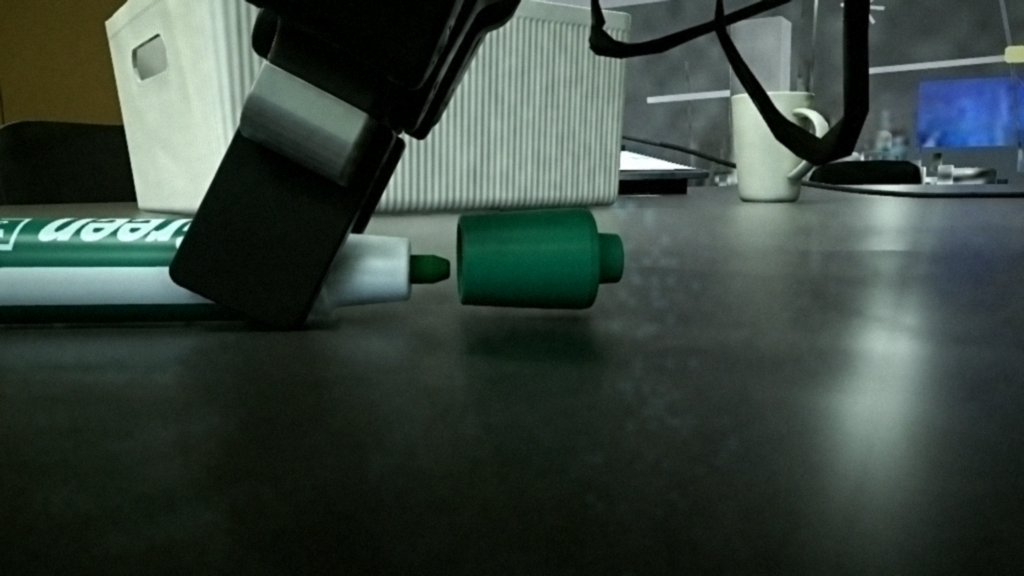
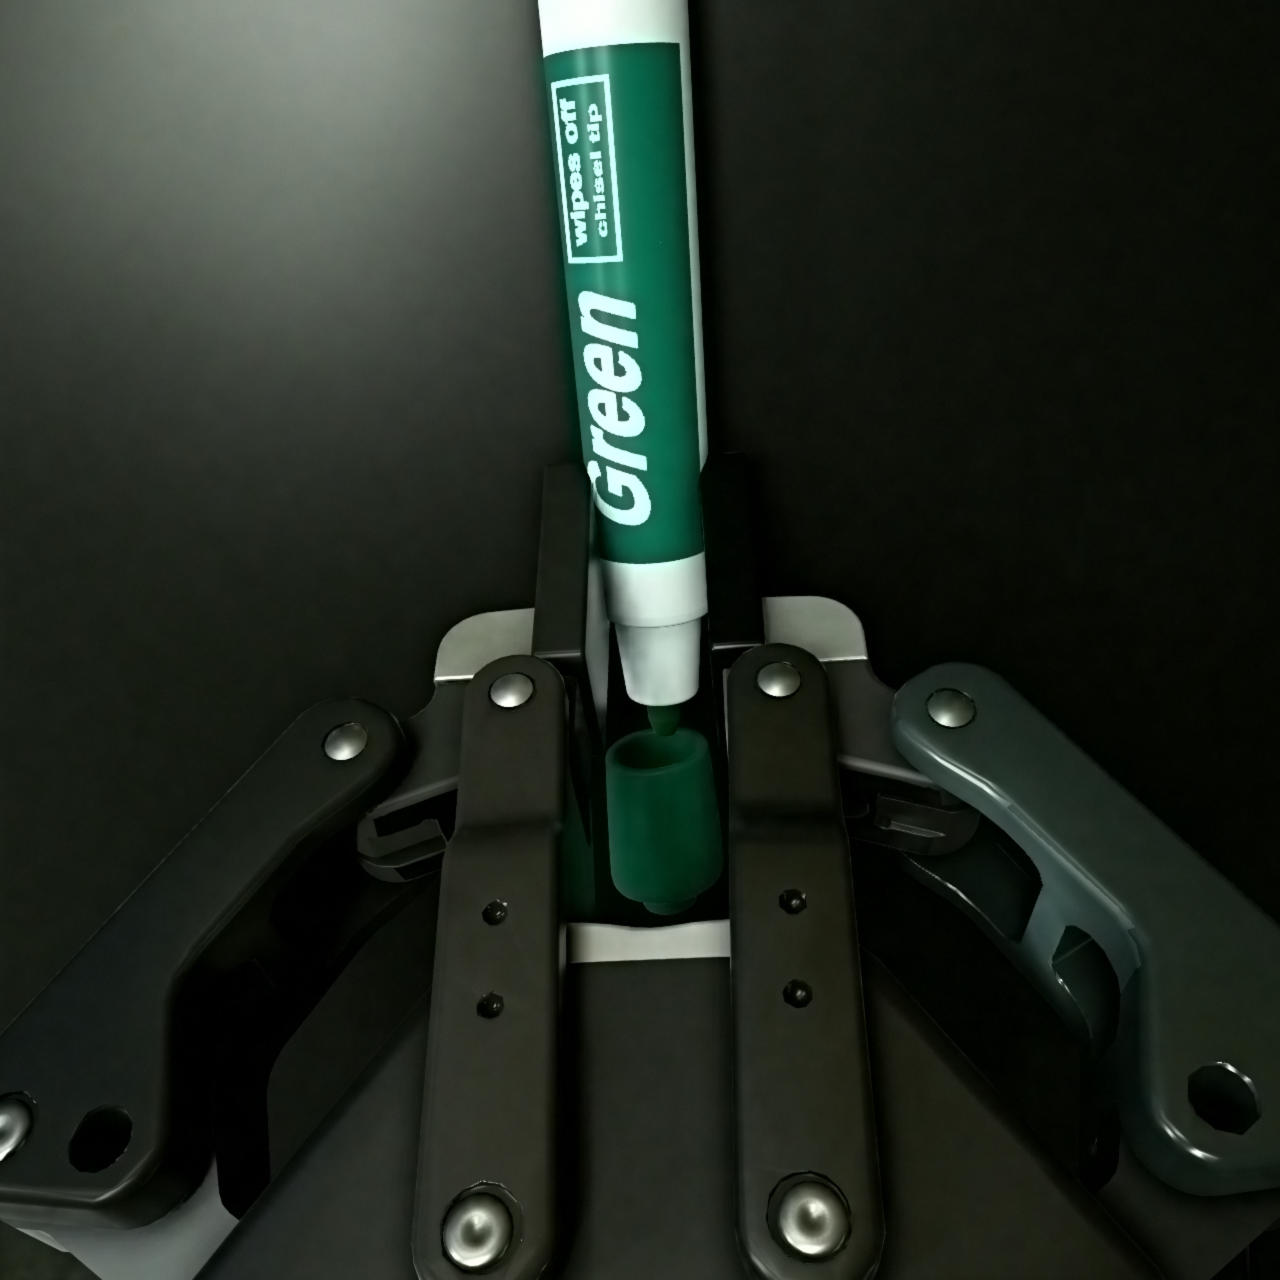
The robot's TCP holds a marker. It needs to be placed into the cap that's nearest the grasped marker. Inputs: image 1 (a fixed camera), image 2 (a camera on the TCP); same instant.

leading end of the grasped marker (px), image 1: (450, 269)
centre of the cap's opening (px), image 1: (460, 259)
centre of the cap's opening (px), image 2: (656, 748)
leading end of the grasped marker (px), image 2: (665, 732)
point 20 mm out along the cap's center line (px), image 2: (637, 629)
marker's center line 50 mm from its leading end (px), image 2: (642, 412)
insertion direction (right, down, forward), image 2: [0.14, 0.92, 0.35]
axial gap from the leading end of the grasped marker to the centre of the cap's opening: 2 mm
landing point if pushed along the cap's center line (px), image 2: (667, 742)
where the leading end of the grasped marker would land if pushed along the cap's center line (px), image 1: (459, 268)

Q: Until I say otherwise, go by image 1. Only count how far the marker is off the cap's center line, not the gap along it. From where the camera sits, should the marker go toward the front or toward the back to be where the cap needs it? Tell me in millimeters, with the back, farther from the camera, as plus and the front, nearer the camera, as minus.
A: -2 mm

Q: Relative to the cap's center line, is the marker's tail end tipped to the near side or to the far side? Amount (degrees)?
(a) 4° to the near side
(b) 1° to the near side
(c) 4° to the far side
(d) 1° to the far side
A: c

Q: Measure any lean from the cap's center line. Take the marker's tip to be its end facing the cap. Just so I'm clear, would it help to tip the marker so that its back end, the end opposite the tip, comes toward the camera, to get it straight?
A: Yes
